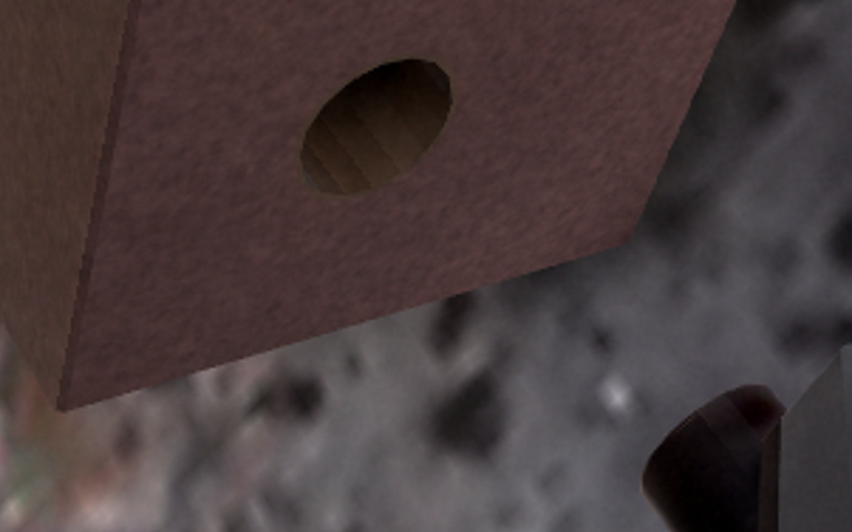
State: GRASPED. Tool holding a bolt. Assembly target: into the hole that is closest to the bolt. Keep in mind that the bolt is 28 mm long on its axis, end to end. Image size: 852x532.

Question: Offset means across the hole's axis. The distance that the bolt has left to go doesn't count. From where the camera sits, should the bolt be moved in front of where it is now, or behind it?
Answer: in front

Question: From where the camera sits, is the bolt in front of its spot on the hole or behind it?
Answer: behind

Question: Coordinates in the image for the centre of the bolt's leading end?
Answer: [704, 438]

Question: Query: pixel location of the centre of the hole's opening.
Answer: [378, 128]

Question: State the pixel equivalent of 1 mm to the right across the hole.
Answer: 15.5

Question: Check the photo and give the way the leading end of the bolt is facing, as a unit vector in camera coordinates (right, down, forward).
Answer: [-0.59, -0.69, 0.42]

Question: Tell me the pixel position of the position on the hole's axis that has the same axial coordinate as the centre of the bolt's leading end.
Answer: [632, 459]

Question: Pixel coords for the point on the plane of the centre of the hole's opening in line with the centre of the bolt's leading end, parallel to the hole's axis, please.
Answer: [453, 122]
